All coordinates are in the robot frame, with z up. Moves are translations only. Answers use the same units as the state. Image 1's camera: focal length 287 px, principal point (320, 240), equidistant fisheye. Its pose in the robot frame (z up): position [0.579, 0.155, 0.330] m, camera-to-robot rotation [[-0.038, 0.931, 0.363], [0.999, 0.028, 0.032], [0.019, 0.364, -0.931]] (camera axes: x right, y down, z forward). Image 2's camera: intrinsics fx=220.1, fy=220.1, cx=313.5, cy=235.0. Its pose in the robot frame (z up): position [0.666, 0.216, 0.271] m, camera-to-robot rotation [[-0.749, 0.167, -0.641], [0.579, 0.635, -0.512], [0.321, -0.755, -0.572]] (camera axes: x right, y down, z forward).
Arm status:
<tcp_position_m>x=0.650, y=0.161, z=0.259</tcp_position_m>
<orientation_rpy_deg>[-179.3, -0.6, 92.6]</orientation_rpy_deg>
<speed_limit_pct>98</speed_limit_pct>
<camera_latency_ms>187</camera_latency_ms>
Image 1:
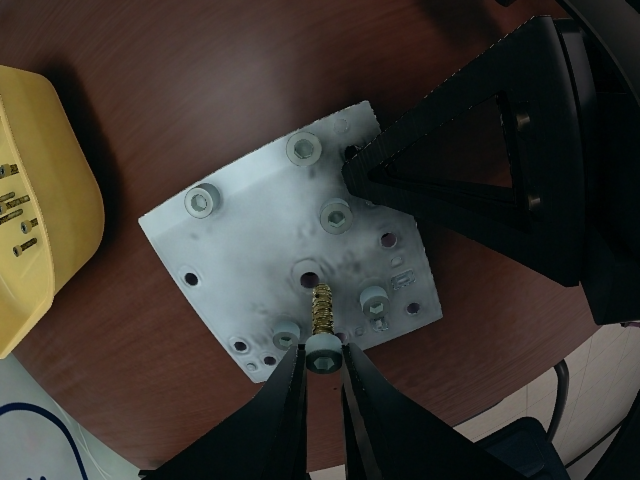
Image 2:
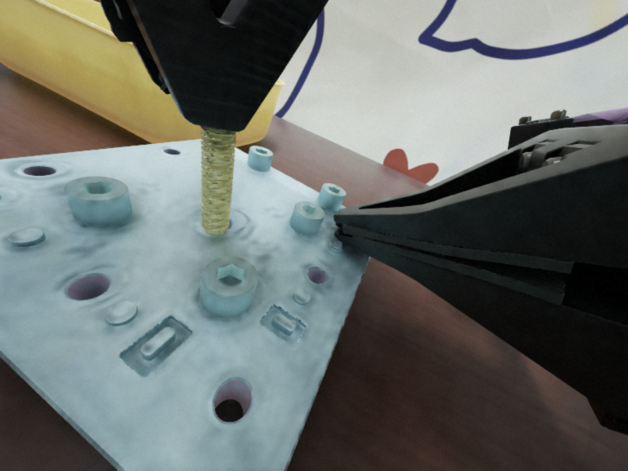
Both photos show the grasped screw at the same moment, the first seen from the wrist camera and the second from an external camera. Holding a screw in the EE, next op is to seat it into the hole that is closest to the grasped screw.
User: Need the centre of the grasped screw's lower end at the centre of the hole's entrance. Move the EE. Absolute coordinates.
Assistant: x=0.647, y=0.155, z=0.257
